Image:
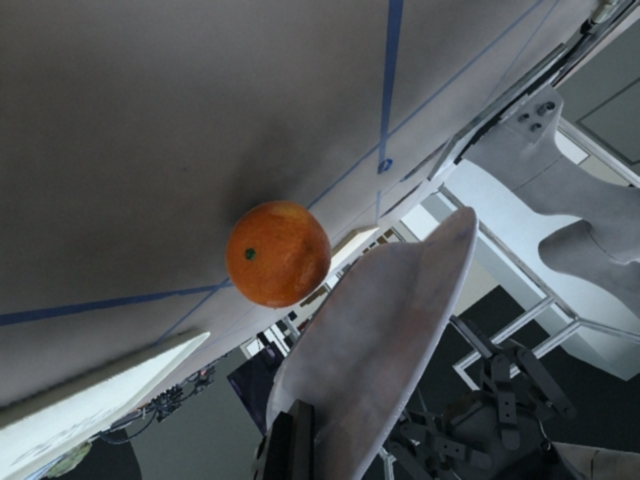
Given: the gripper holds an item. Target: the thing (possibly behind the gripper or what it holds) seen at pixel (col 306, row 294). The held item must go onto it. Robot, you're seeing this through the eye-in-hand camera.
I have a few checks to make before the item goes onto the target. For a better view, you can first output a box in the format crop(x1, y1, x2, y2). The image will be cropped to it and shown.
crop(220, 220, 420, 420)
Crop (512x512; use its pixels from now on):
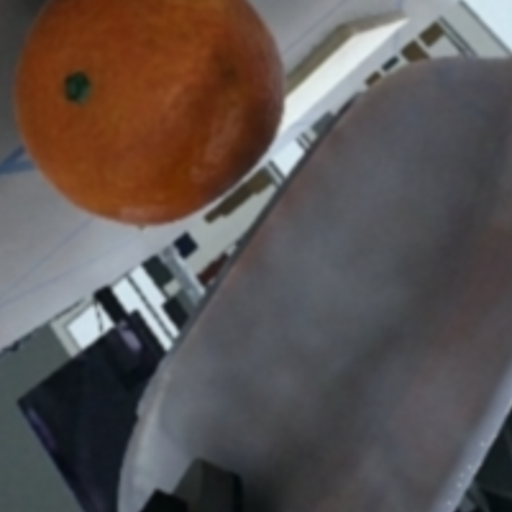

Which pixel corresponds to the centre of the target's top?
(221, 191)

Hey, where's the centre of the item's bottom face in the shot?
(259, 242)

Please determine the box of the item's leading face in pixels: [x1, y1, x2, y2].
[135, 90, 361, 414]

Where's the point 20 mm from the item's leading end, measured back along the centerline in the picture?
(318, 287)

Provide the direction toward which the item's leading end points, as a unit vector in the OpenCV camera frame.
[-0.81, -0.54, 0.24]

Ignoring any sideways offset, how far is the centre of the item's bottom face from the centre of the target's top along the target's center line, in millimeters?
17.9 mm

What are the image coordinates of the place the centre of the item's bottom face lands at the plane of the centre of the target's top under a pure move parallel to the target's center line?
(220, 192)

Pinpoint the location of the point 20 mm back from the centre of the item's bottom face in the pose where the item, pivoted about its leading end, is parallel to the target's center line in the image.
(305, 302)

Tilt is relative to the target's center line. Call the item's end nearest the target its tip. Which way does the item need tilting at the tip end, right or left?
Right

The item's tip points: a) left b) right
a

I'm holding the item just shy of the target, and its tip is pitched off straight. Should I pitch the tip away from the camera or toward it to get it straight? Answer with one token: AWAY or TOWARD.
TOWARD

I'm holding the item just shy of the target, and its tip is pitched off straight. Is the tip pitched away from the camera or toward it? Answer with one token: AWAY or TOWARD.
AWAY
